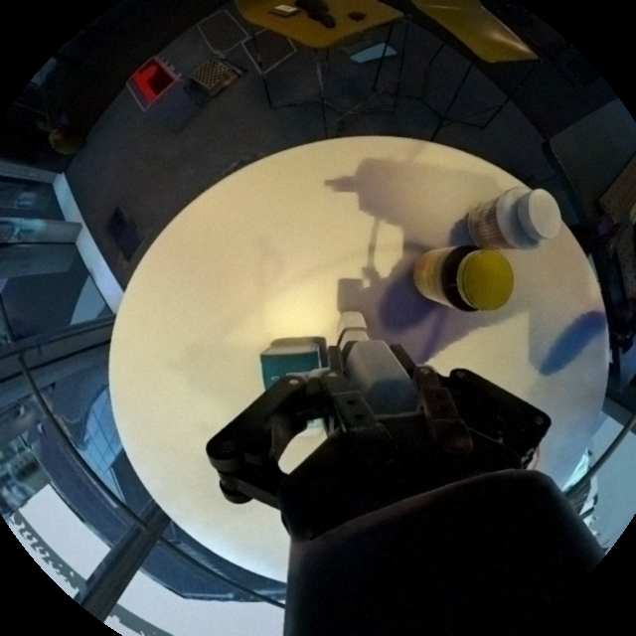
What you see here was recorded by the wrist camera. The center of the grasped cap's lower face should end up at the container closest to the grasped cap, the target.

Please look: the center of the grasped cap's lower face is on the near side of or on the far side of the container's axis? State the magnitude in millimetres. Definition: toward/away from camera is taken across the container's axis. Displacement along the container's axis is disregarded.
0.7 mm to the near side

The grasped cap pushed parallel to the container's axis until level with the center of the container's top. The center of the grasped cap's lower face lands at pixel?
[365, 367]

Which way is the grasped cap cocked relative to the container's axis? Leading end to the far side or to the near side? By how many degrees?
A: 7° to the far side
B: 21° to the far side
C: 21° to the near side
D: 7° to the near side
D

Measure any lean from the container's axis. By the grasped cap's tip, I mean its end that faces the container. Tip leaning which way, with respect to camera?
Toward the camera.

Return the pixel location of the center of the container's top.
[357, 370]

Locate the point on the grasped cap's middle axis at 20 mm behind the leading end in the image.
[375, 394]

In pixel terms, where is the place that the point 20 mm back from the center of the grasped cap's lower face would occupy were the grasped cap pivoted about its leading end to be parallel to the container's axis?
[370, 391]

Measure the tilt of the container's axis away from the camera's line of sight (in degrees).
23

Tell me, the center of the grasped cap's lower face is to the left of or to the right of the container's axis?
Right

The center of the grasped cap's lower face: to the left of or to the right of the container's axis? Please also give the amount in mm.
5.8 mm right

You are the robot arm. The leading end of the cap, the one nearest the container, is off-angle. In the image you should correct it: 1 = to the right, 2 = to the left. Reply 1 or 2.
1

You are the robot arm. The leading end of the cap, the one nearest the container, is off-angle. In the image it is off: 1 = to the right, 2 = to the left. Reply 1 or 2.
2

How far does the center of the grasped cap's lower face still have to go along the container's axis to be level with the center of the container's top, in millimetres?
12.5 mm

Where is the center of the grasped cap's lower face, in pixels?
[367, 375]
